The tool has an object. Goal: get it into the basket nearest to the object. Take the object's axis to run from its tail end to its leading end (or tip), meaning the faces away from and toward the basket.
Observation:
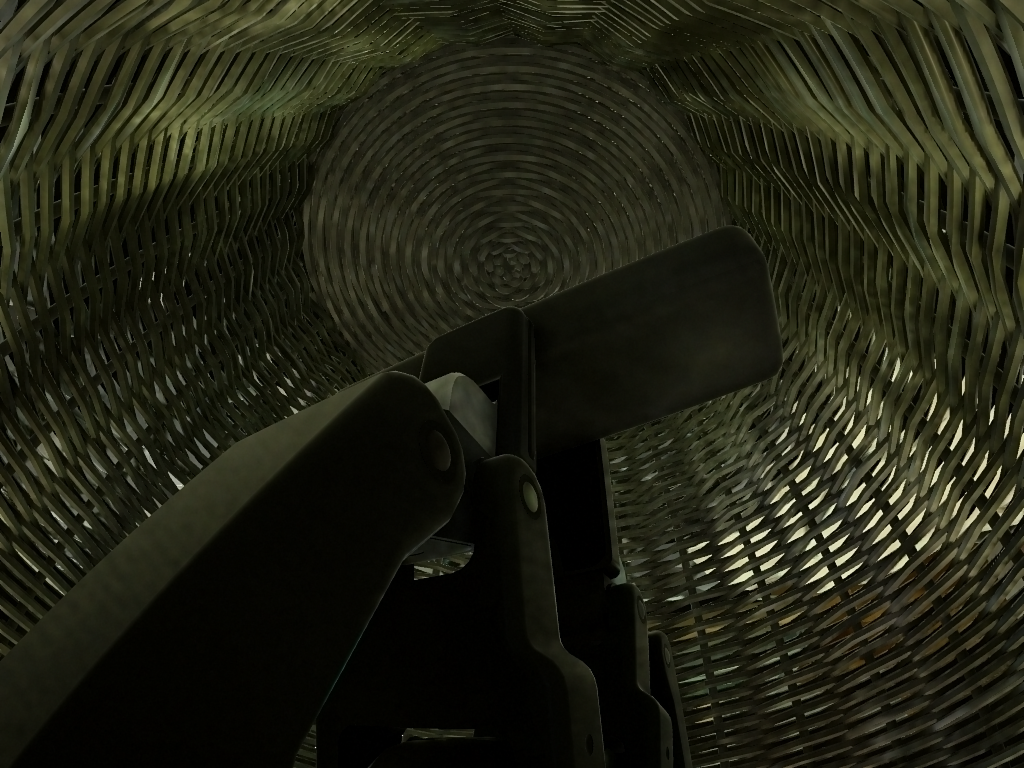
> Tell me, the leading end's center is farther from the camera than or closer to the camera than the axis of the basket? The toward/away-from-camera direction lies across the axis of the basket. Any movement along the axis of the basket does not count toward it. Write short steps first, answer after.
Leading end at [543, 358], basket at [486, 400]
Gap along the axis ≈ 9.5 mm
Pushed straight in, it lands at [542, 335]
Its miss has a component of 68.4 px closer to the camera
Scale that way ≈ 3.01 px/mm
Offset = 68.4 / 3.01 = 22.7 mm
Answer: closer
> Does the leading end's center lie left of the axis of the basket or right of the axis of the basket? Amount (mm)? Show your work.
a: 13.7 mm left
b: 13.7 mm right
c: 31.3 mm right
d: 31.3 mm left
Leading end at [543, 358], basket at [486, 400]
Gap along the axis ≈ 9.5 mm
Pushed straight in, it lands at [542, 335]
Its miss has a component of 52.9 px right
Scale that way ≈ 3.86 px/mm
Offset = 52.9 / 3.86 = 13.7 mm
Answer: b
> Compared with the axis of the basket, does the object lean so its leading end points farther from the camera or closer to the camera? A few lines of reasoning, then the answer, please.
If it were straight, the object would be seen about 37° from end-on
It's seen about 44° from end-on
Its tail end leans 44 - 37 = 7° farther from the camera, so its leading end points closer to the camera
Answer: closer
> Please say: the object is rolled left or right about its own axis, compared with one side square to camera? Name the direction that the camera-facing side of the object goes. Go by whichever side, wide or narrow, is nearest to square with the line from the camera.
left
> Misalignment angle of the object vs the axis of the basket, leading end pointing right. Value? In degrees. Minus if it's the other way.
-3
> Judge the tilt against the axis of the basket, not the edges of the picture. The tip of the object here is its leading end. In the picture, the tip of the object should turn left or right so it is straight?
right
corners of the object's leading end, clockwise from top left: [335, 388], [734, 216], [761, 330], [412, 455]
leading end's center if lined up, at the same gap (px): [483, 425]
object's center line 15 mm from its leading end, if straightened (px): [544, 402]
